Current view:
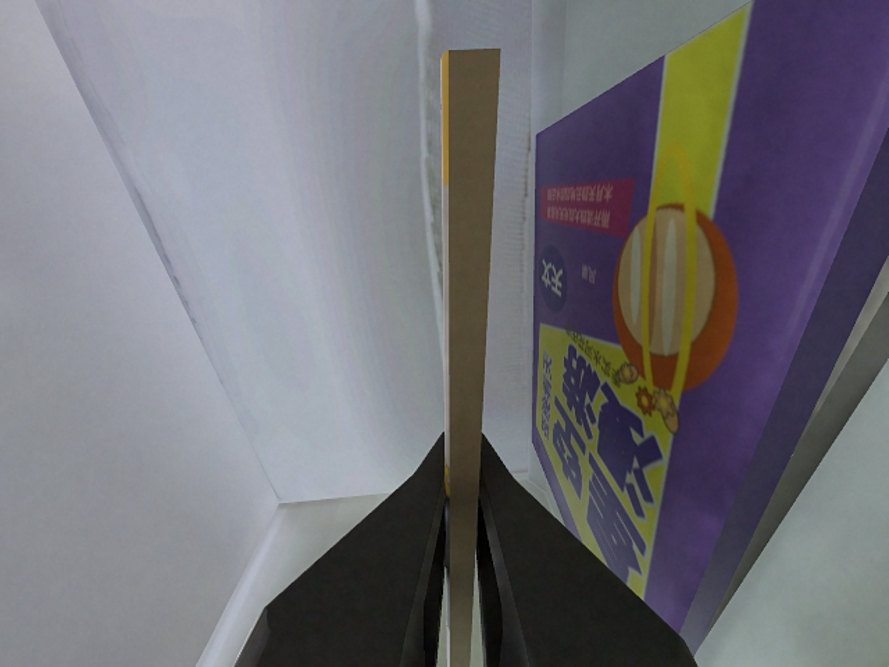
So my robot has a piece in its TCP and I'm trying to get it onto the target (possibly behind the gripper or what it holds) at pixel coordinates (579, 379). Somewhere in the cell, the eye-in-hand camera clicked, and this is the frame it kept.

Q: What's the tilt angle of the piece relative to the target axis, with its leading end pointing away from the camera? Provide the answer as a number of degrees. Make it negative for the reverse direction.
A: -1
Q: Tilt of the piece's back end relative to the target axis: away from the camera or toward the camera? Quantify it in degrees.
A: away, 1°
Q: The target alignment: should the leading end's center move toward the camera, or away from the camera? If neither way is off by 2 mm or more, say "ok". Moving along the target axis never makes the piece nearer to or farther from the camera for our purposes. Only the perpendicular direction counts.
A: toward
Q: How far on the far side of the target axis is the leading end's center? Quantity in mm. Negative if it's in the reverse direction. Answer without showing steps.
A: 12.5
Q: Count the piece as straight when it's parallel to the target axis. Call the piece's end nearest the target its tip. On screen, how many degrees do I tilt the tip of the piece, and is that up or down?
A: 7°, up
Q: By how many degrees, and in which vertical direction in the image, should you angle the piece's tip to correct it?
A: 7° up
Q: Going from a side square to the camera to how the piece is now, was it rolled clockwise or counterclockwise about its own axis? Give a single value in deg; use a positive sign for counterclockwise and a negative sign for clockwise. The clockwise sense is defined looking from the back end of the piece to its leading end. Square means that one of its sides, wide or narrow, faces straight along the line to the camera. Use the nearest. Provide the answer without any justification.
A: -35
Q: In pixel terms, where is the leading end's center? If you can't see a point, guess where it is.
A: (470, 397)
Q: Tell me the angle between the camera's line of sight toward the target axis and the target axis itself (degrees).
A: 69°
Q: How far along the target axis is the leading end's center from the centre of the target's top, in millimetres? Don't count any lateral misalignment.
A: 48.8 mm
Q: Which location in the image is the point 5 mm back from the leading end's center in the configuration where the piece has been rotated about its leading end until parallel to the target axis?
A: (460, 398)
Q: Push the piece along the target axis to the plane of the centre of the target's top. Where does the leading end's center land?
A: (570, 387)
